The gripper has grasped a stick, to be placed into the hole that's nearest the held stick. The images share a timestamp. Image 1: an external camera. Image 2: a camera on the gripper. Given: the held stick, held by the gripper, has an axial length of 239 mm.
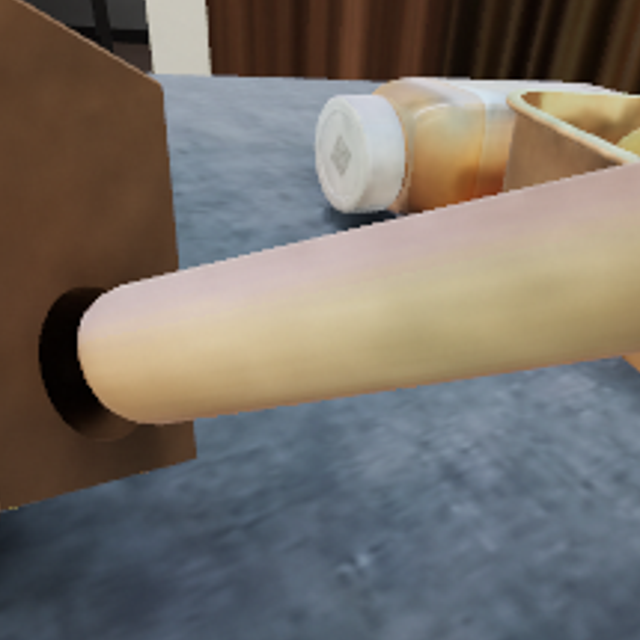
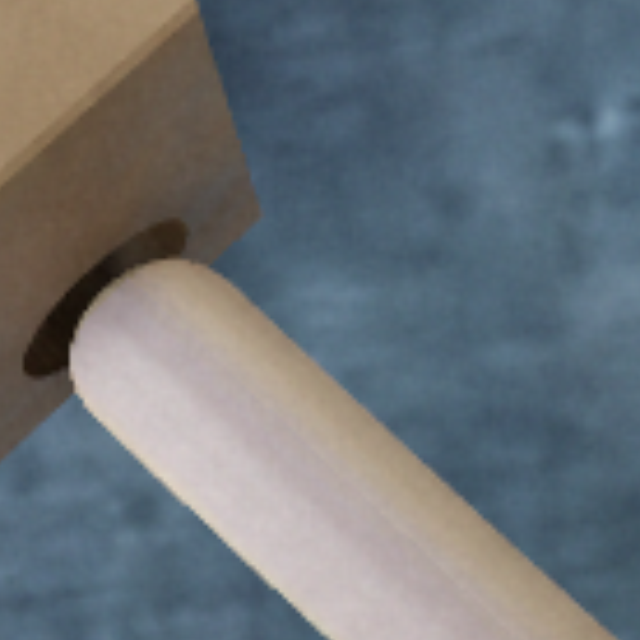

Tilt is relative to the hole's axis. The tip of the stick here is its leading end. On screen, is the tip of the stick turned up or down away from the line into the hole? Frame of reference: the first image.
down
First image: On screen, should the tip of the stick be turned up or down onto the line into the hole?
up
